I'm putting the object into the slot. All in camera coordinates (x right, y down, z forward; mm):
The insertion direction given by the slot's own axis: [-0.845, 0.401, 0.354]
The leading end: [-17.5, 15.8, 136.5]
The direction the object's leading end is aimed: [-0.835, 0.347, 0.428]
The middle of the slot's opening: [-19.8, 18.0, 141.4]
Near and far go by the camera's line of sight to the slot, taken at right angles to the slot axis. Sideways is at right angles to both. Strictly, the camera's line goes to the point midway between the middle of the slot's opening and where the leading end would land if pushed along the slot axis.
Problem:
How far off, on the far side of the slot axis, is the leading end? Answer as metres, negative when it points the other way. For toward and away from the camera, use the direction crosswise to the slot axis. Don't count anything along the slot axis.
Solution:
-0.0036

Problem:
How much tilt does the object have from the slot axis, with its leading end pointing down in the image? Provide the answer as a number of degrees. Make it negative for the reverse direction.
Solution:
-3

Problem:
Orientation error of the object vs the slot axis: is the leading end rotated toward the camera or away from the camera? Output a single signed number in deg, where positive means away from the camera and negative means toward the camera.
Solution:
4
